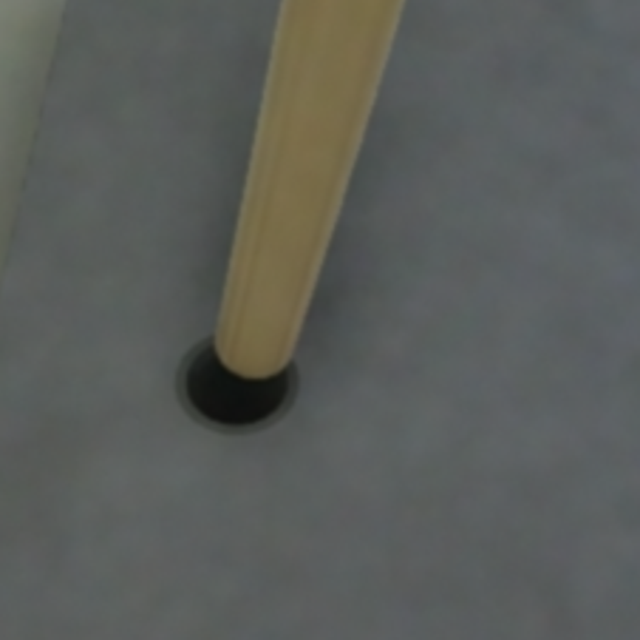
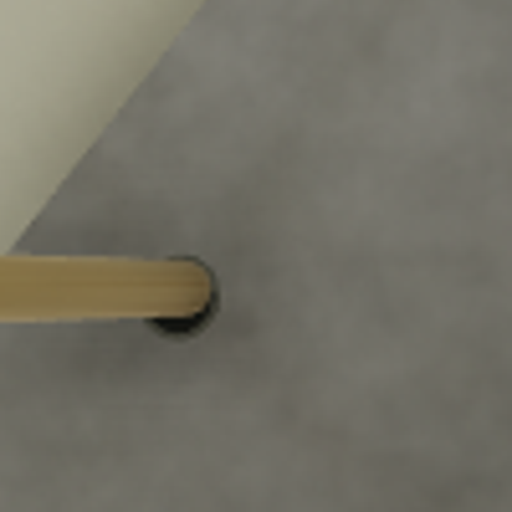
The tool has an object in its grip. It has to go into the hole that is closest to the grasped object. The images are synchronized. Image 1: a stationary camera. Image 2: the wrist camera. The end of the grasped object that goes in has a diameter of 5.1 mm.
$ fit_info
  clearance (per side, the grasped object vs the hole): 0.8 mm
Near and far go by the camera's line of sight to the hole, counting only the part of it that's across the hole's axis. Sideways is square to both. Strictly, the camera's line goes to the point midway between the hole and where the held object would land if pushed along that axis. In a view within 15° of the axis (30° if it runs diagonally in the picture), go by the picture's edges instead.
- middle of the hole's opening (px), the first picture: (237,381)
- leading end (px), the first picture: (252,347)
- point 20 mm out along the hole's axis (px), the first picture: (234,181)
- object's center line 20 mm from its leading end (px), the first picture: (296,181)
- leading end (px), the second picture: (187,288)
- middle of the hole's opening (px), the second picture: (179,297)
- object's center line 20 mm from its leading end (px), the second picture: (110,288)
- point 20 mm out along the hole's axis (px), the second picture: (100,256)
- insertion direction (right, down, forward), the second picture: [0.38, 0.33, 0.87]
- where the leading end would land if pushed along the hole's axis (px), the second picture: (195,292)
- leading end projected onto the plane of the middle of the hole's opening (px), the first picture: (252,365)

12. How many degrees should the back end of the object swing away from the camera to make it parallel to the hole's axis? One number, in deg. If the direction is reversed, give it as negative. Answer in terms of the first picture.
8

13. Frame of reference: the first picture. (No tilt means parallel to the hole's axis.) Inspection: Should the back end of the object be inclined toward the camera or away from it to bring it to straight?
The back end should be inclined 8° away from the camera.

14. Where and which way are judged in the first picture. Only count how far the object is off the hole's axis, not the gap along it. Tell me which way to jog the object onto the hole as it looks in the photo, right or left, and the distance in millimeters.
Left, 1.0 millimeters

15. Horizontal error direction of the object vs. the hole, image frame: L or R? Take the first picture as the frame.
R

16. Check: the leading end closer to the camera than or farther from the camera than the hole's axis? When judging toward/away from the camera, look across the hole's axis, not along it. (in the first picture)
farther

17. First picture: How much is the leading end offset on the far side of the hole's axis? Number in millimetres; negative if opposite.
1.2

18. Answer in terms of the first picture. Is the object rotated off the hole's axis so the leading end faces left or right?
left

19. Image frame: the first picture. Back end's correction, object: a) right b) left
b

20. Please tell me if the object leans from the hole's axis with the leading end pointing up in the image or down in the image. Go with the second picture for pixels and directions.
up

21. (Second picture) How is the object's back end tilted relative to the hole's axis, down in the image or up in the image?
down

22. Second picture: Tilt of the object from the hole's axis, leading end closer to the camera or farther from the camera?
farther
